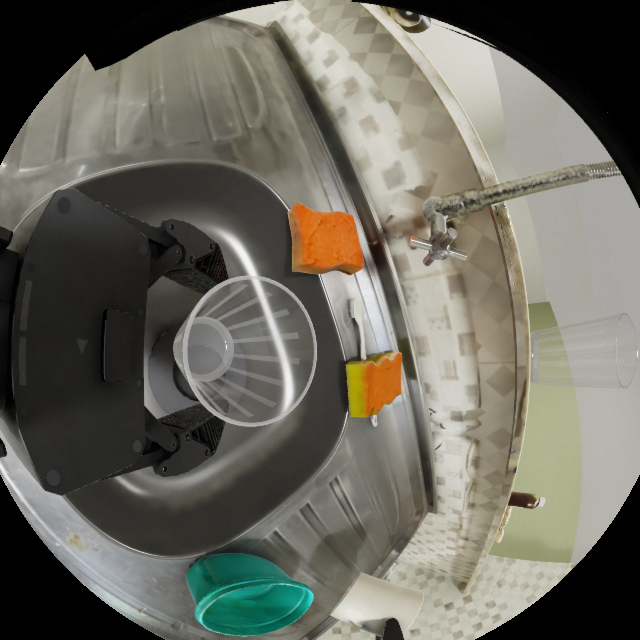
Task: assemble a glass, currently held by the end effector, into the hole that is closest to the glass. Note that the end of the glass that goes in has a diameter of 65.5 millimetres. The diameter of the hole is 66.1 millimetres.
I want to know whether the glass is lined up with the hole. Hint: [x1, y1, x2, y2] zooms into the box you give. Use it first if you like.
[110, 260, 270, 420]
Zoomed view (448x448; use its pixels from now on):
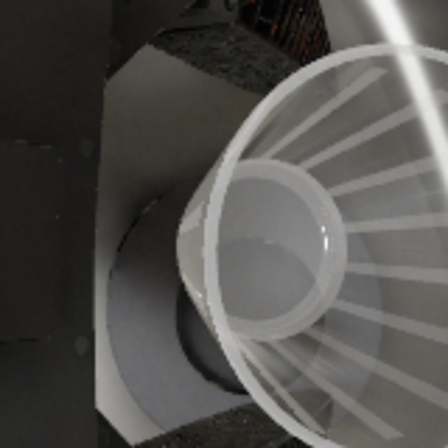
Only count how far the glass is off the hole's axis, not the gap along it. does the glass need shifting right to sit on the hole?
yes
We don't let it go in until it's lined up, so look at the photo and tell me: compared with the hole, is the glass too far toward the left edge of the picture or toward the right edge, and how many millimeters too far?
Toward the left edge, 5.4 mm
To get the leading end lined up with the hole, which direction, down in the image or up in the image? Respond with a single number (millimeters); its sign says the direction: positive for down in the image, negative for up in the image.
28.5
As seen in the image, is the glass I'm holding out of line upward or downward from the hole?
upward
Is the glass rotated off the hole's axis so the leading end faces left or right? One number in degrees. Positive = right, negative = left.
-1
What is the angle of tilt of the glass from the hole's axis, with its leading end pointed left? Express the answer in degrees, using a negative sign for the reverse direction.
1
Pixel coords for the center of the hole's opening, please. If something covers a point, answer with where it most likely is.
(252, 317)
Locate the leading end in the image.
(257, 249)
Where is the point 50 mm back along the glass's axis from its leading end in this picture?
(298, 251)
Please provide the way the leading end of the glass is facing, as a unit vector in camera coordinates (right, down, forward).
[-0.68, 0.09, 0.73]
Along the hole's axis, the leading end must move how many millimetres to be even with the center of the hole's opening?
Can't tell exactly from nearly end-on: about 6 to 37 mm. A look from the side would settle it.
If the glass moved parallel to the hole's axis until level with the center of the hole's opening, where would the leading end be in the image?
(240, 248)
